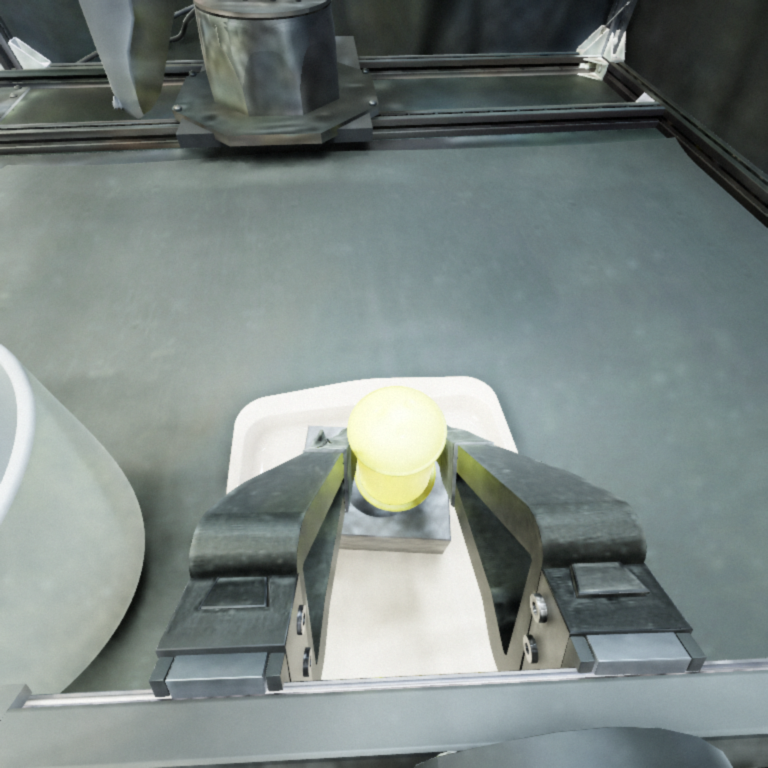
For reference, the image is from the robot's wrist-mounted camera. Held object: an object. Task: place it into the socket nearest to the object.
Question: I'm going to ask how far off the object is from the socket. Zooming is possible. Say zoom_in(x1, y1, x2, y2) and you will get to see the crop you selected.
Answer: zoom_in(290, 400, 520, 630)
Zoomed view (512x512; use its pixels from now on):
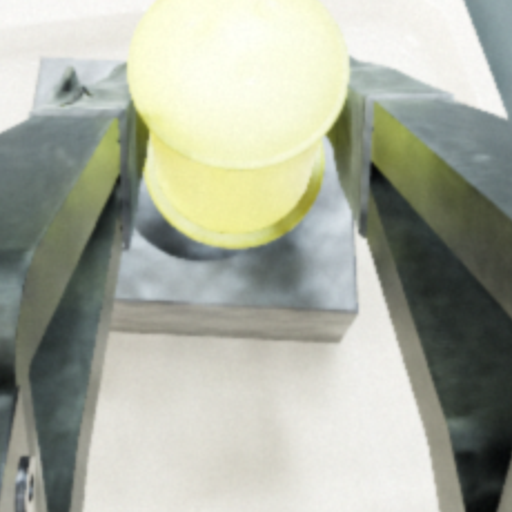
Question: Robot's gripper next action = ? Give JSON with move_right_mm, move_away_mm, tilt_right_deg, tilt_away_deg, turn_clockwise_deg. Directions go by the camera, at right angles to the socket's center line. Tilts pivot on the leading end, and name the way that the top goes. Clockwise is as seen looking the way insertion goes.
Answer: {"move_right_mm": -5.6, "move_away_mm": 1.8, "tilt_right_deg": 1, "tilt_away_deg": 2, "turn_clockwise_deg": 0}
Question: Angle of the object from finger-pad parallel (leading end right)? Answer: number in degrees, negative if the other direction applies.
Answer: +1
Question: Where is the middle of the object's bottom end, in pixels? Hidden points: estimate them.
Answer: (233, 157)
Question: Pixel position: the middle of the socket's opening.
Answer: (203, 174)
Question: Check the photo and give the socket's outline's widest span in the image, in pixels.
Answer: 172 px
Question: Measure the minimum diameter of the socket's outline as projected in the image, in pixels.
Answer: 165 px
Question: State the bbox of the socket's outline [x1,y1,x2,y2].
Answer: [117, 95, 289, 261]
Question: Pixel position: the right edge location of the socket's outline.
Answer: (289, 180)
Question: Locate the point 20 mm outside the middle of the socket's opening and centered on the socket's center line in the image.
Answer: (204, 134)
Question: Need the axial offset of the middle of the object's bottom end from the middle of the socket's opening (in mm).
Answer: 14.2 mm
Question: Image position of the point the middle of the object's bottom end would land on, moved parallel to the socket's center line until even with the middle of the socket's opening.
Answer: (230, 184)
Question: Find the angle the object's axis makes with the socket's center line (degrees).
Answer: 3°
